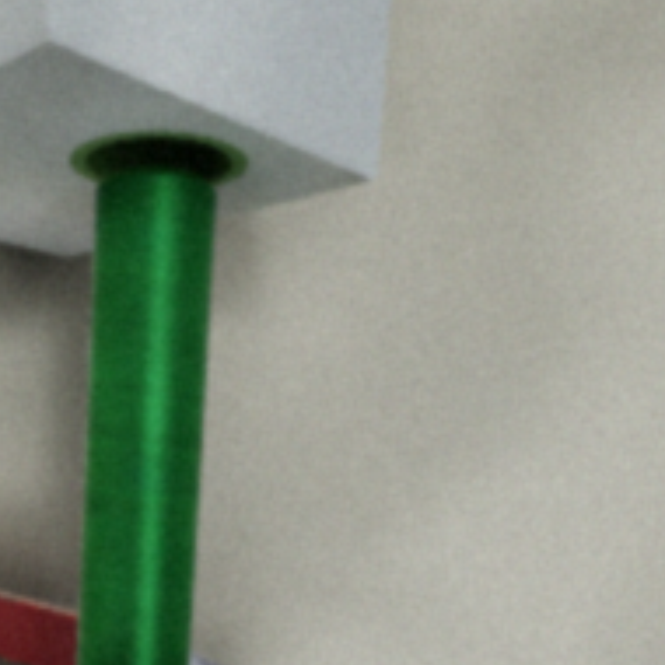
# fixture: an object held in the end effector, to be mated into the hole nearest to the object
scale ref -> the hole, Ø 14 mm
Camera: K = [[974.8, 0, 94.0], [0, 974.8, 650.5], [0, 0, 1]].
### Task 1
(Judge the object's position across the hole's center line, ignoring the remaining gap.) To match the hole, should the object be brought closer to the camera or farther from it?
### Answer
Closer
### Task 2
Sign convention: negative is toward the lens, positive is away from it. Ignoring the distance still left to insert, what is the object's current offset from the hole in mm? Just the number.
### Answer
2.6
